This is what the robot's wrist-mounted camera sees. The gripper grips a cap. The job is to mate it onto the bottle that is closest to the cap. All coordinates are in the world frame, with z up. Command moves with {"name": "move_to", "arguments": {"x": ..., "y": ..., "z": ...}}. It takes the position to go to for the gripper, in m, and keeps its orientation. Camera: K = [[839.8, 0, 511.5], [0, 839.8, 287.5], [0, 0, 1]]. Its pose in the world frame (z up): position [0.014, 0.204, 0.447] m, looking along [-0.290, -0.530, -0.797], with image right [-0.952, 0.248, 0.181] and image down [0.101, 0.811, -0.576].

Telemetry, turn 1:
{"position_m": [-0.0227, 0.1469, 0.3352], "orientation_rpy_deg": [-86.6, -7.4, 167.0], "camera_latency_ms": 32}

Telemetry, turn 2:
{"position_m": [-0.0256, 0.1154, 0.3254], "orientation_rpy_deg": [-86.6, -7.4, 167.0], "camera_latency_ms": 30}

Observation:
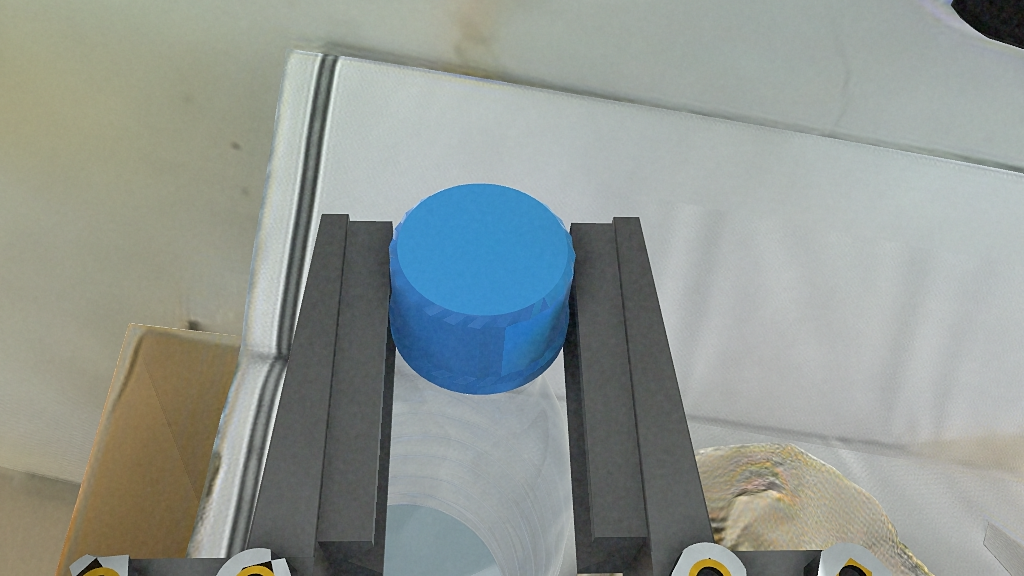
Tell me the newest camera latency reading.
30 ms
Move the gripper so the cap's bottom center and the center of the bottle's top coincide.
{"name": "move_to", "arguments": {"x": -0.0282, "y": 0.1145, "z": 0.3163}}
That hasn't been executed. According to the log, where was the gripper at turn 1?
[-0.0227, 0.1469, 0.3352]
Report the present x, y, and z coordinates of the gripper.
[-0.0256, 0.1154, 0.3254]
